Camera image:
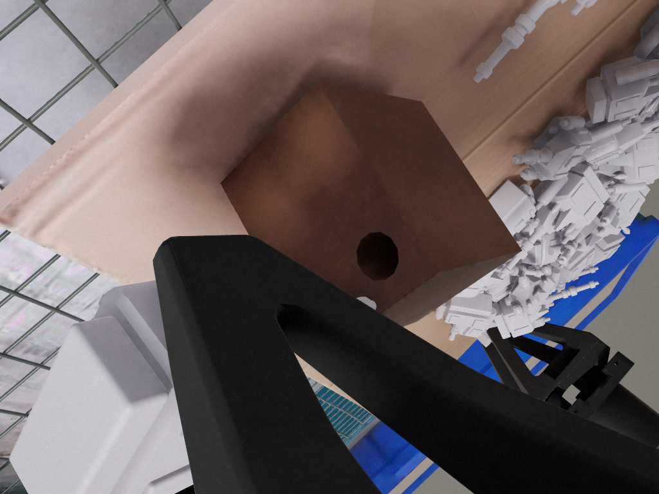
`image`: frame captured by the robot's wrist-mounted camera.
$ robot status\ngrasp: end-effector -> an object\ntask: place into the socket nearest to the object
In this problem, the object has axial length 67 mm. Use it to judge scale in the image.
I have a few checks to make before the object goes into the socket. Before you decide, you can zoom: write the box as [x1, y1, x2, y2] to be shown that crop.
[270, 190, 480, 400]
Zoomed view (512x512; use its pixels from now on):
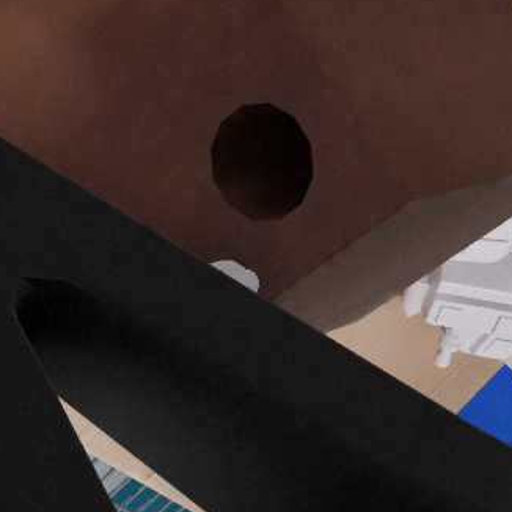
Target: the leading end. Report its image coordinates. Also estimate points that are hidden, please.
(247, 282)
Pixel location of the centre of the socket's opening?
(260, 162)
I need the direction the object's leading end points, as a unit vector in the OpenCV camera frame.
[0.59, -0.09, 0.80]
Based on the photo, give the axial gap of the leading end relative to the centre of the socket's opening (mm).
11 mm
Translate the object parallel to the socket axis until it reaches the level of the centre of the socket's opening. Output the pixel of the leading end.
(314, 262)
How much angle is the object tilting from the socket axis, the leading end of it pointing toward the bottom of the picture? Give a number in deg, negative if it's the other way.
0
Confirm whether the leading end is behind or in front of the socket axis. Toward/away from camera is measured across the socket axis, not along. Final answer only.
In front
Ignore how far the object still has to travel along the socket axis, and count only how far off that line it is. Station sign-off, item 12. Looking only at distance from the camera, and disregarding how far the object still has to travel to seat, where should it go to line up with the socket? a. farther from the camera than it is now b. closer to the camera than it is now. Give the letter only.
a
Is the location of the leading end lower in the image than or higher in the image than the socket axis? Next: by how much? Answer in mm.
Lower, 9 mm
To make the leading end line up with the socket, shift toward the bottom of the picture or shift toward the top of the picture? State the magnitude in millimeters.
Up, 9 mm
